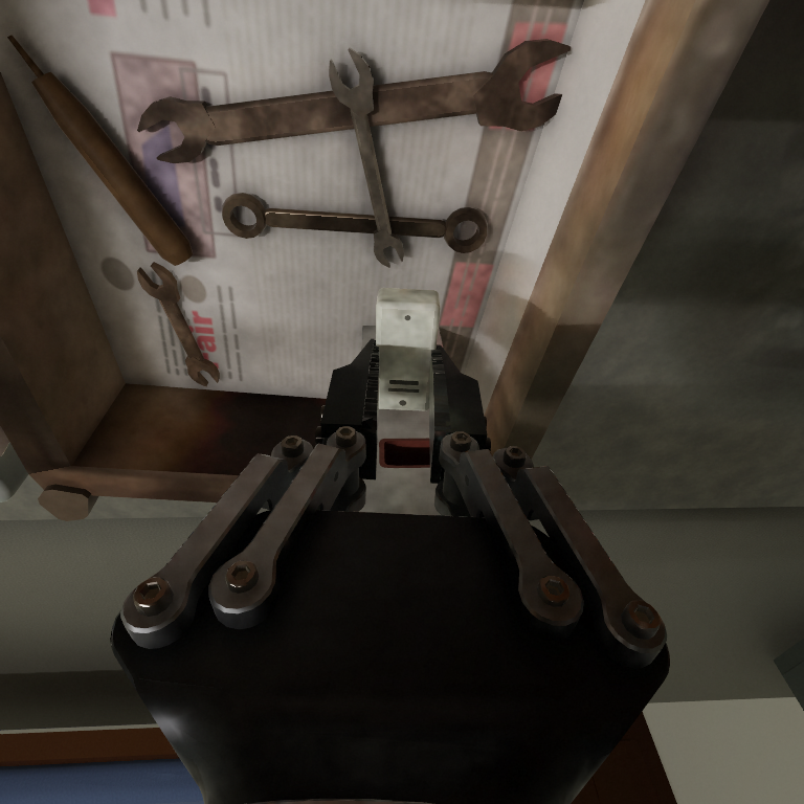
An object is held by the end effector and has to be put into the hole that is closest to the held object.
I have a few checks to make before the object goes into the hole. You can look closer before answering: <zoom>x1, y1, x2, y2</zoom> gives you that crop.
<zoom>310, 260, 580, 530</zoom>
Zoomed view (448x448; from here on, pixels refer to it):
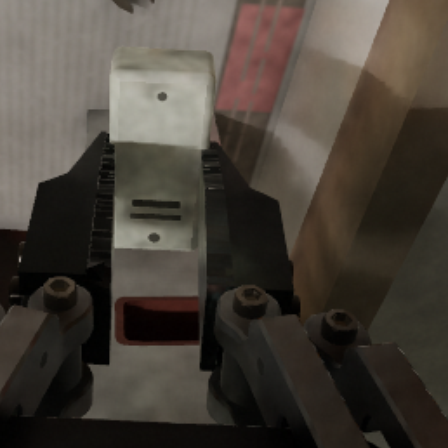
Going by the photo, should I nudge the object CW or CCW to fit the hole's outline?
Nudge it 4° CCW.
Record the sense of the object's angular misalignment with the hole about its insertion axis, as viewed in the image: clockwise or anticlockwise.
clockwise
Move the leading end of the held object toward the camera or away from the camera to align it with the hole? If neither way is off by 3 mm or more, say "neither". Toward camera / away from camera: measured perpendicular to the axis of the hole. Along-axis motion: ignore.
toward
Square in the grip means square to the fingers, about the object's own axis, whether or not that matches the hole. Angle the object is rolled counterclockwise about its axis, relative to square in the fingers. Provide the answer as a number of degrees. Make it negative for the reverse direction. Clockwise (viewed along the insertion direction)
+1
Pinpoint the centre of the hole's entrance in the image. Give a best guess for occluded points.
(168, 320)
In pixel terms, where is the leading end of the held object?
(153, 235)
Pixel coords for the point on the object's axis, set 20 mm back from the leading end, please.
(157, 169)
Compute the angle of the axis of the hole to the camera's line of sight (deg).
43 degrees
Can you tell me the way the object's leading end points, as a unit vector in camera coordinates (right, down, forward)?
[-0.04, 0.77, 0.64]
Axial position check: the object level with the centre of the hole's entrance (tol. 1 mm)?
no
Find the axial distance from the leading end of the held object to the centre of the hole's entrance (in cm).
2.4 cm
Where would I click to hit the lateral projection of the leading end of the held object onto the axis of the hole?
(173, 252)
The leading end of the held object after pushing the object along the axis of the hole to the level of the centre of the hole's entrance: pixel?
(150, 302)
